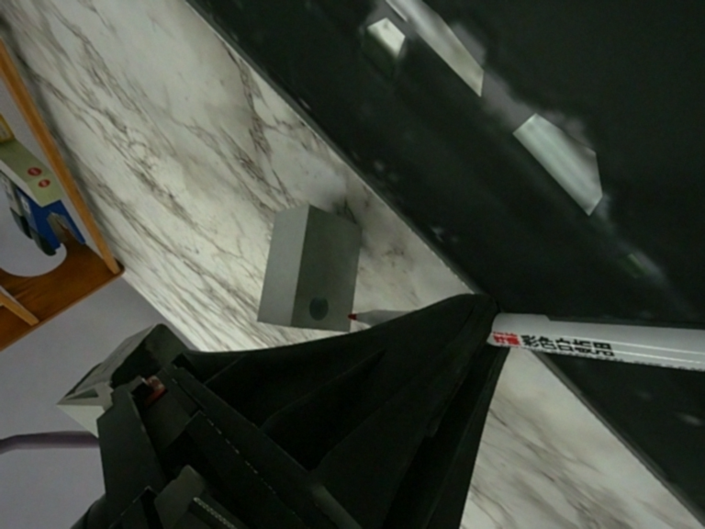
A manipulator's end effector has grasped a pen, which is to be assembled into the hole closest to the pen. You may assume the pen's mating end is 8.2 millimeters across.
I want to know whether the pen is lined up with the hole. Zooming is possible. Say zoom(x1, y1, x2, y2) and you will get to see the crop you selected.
zoom(280, 240, 410, 370)
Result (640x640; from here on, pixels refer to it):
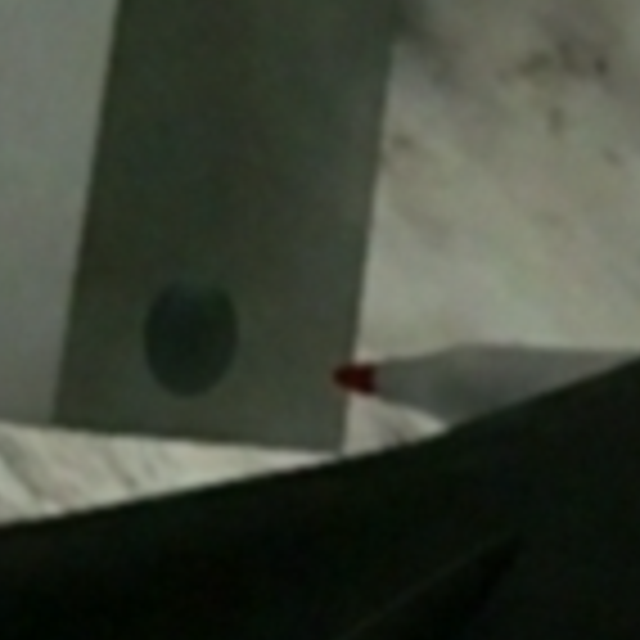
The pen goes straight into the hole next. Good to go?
No. Move the pen 2 mm up in the image and 6 mm closer to the camera. Then push it straight in.
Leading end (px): (335, 376)
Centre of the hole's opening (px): (192, 336)
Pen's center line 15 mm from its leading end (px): (453, 386)
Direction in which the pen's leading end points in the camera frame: [-0.72, 0.05, 0.69]
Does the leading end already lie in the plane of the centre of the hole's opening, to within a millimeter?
No
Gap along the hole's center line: 15 mm
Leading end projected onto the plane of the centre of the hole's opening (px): (233, 365)
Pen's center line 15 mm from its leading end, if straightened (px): (452, 389)
